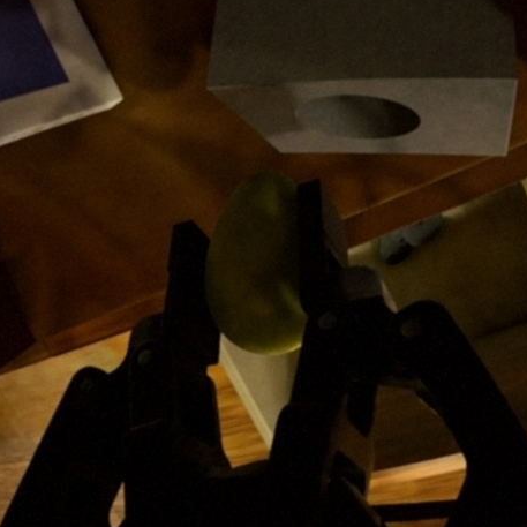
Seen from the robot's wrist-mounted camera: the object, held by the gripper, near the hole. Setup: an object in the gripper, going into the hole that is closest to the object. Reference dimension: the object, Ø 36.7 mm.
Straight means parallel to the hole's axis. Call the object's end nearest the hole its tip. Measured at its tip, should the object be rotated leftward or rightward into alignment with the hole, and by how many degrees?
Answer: Rightward, 7°
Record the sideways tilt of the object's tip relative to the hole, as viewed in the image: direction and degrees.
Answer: Left, 7°
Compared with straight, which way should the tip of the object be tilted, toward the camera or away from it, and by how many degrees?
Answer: Toward the camera, 2°
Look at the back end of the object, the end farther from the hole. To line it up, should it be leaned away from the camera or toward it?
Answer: Away
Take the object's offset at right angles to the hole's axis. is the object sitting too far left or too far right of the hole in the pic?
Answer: too far left
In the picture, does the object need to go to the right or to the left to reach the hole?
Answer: It needs to go to the right.
